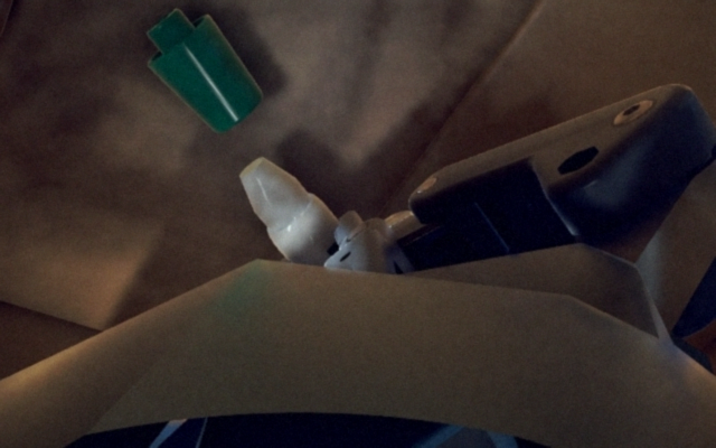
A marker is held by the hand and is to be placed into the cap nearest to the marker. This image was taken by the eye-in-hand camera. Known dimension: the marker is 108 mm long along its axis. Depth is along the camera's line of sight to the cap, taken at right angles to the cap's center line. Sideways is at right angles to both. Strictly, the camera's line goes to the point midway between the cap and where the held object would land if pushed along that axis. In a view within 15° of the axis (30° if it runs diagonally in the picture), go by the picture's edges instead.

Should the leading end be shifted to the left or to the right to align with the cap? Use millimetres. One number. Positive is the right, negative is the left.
6.8

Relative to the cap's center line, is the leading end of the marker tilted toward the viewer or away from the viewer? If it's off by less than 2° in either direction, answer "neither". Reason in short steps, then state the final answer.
Leading end at (251, 166)
30 mm back along its center line: (319, 247)
If it were straight, that would be at (317, 242)
The difference has a component of 5.3 px toward the viewer
At about 1.69 px/mm, that's 5.3 / 1.69 = 3.1 mm
Its rear end leans asin(3.1 / 30) = 6° that way, so its leading end points away from the viewer
Answer: away

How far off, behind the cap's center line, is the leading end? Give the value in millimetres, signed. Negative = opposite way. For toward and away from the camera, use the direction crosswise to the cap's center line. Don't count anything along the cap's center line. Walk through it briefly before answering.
Leading end at (251, 166), cap at (239, 112)
Gap along the axis ≈ 11.5 mm
Pushed straight in, it lands at (222, 133)
Its miss has a component of 5.3 px toward the viewer
Scale that way ≈ 0.98 px/mm
Offset = 5.3 / 0.98 = 5.4 mm
Answer: -5.4

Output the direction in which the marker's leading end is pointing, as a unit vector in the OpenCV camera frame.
[-0.57, -0.72, -0.40]

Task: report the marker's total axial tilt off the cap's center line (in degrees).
6°
